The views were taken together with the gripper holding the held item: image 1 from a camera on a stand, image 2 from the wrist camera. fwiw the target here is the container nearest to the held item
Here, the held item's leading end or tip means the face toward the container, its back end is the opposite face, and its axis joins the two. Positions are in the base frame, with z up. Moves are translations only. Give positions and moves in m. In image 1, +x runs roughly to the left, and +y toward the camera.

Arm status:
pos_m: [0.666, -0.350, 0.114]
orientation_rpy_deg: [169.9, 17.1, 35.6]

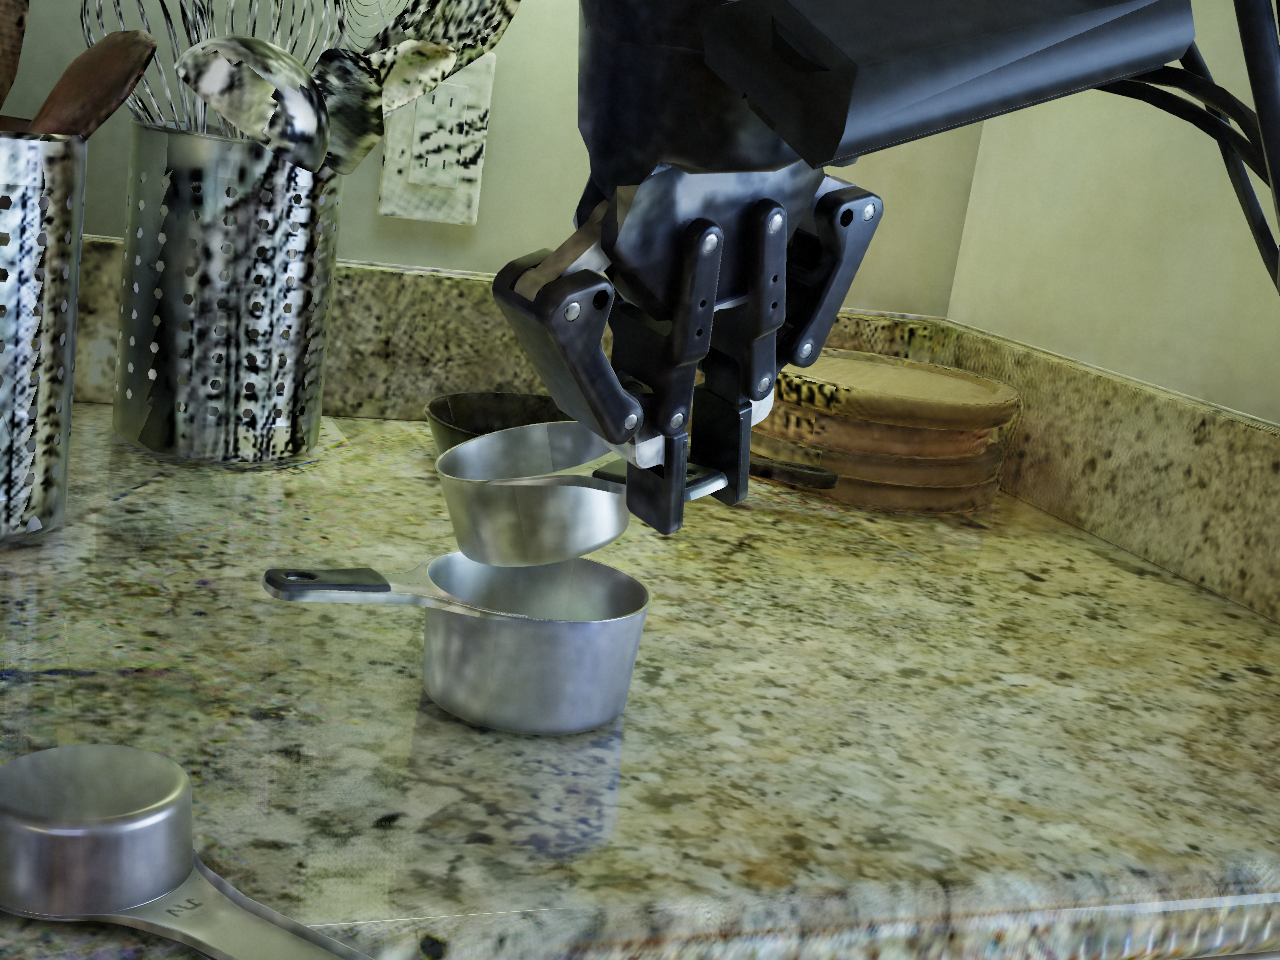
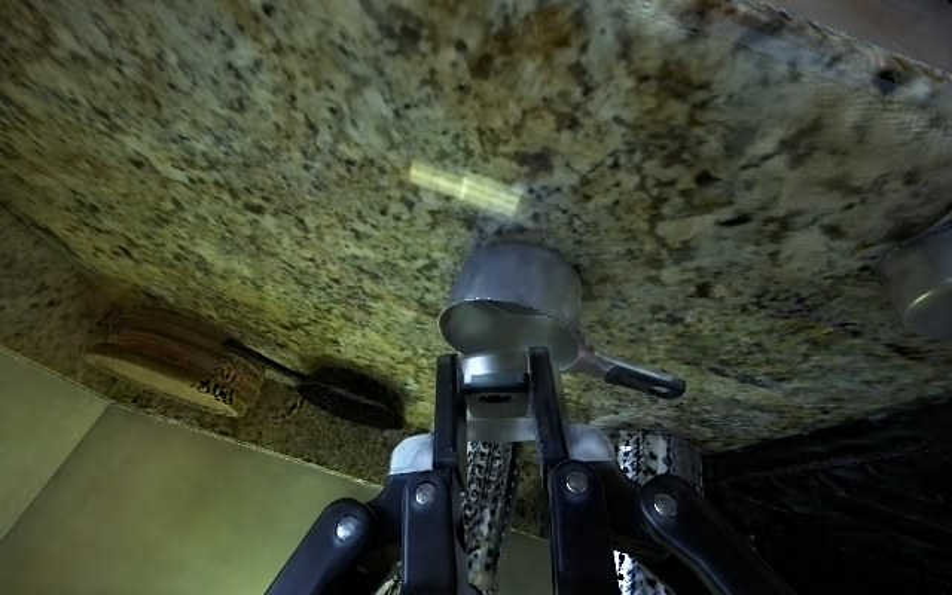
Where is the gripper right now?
[0.666, -0.350, 0.114]
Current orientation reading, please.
[169.9, 17.1, 35.6]
